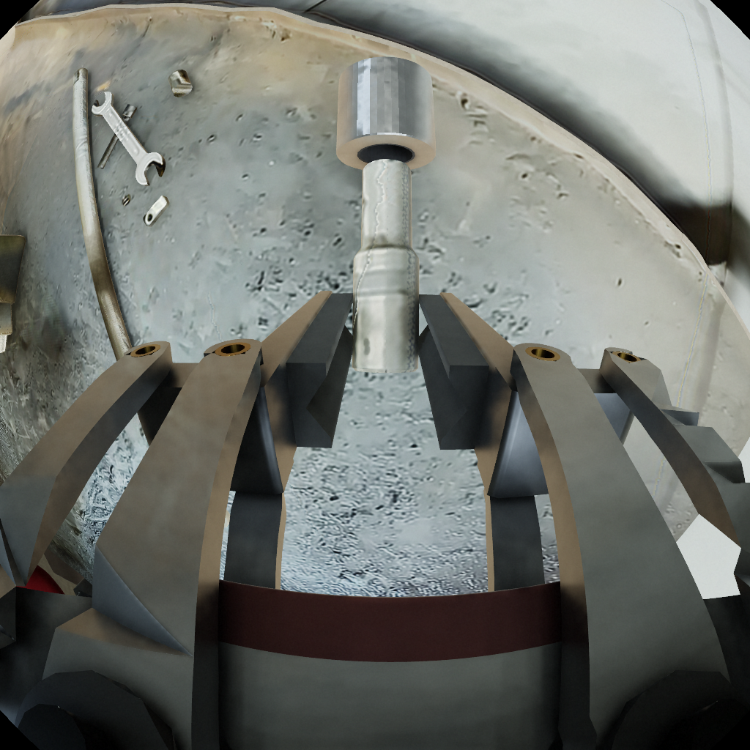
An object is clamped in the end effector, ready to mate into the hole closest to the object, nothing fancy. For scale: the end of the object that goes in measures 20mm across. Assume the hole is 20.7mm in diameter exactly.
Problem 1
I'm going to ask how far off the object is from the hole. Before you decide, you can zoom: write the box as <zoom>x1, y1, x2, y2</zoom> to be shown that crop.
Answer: <zoom>220, 80, 560, 420</zoom>
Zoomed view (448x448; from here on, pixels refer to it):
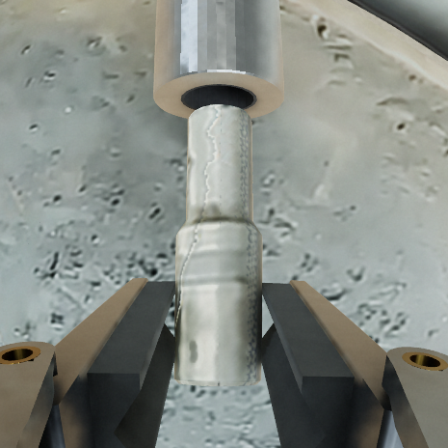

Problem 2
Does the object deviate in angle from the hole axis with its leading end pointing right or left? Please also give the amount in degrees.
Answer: 0 deg

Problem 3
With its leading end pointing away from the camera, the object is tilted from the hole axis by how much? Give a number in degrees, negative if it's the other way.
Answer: 7

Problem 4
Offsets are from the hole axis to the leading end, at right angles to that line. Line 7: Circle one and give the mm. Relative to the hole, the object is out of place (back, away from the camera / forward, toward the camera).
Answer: Forward, toward the camera, 5.5 mm

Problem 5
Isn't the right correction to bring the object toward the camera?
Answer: No
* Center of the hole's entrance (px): [218, 99]
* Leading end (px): [220, 118]
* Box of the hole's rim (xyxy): [184, 85, 253, 111]
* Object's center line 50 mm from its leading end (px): [219, 287]
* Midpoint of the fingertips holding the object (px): [218, 317]
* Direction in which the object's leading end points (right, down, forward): [0.01, -1.00, -0.09]
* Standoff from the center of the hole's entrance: 8.7 mm
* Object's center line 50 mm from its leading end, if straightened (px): [220, 289]
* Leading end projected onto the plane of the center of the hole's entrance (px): [219, 92]
